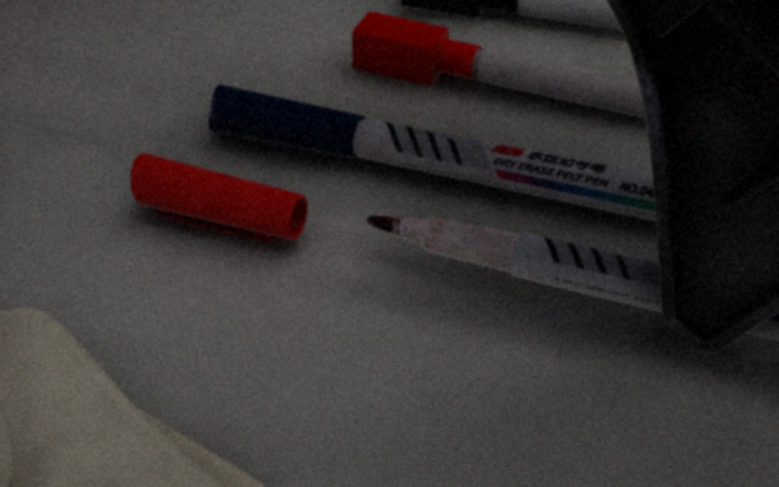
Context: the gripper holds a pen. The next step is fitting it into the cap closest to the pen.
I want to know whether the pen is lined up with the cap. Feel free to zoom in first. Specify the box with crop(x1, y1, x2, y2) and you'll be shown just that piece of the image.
crop(220, 30, 480, 290)
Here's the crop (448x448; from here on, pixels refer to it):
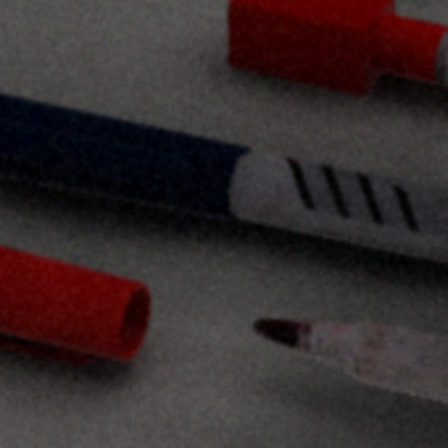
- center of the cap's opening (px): [135, 322]
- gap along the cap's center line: 17 mm
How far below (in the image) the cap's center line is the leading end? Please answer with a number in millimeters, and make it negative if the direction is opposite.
-3
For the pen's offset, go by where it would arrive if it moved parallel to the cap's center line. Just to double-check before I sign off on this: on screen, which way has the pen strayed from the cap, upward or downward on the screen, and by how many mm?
Upward, 3 mm
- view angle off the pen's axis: 70 degrees
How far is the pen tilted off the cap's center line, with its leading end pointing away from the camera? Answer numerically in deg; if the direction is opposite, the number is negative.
1
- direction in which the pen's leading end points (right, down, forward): [-0.92, -0.22, 0.32]
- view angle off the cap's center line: 70 degrees
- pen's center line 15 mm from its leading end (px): [360, 349]
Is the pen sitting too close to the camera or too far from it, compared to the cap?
Too close
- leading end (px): [253, 324]
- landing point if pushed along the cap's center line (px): [135, 295]
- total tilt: 2 degrees
